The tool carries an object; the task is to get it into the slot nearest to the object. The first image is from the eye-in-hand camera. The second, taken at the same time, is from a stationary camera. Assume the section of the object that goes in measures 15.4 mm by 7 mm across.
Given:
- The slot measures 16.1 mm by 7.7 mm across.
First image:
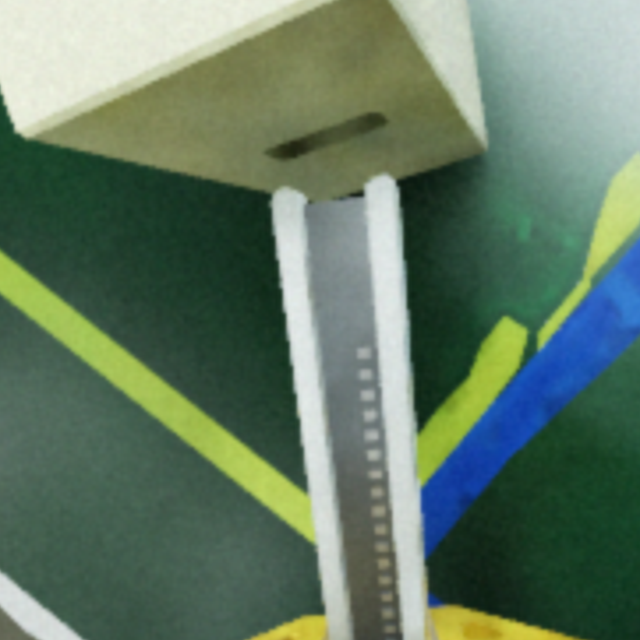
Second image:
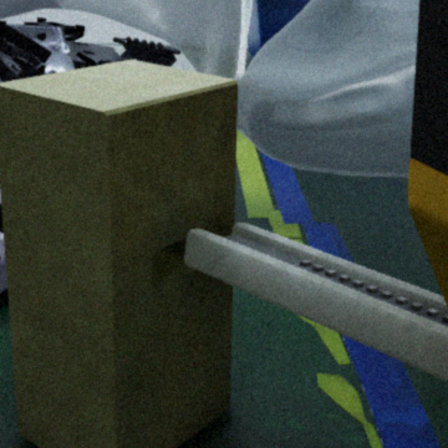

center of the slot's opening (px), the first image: (326, 138)
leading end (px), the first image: (334, 184)
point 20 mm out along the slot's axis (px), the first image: (359, 296)
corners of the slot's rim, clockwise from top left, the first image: (258, 152), (376, 109), (392, 123), (283, 161)
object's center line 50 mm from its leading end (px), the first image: (371, 549)
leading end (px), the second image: (212, 241)
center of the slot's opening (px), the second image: (181, 258)
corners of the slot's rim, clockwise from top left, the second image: (151, 252), (209, 227), (208, 263), (152, 291)
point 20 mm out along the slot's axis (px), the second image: (266, 288)
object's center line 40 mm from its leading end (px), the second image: (391, 314)
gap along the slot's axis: 6.4 mm
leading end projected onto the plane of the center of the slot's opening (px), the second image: (186, 232)
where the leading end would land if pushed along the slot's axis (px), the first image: (322, 127)
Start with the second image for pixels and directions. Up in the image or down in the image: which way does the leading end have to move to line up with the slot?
down
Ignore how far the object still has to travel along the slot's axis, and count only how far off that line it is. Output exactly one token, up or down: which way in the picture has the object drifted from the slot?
up
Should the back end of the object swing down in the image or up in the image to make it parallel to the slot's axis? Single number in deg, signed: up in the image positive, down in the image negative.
3
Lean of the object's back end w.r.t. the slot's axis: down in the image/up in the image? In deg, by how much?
down, 3°
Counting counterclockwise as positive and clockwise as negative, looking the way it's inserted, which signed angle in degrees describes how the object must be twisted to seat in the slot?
10°
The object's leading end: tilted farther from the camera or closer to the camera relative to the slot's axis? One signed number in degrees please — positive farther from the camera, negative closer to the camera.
7
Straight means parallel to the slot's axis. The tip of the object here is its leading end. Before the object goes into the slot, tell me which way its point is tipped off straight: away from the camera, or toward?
Away
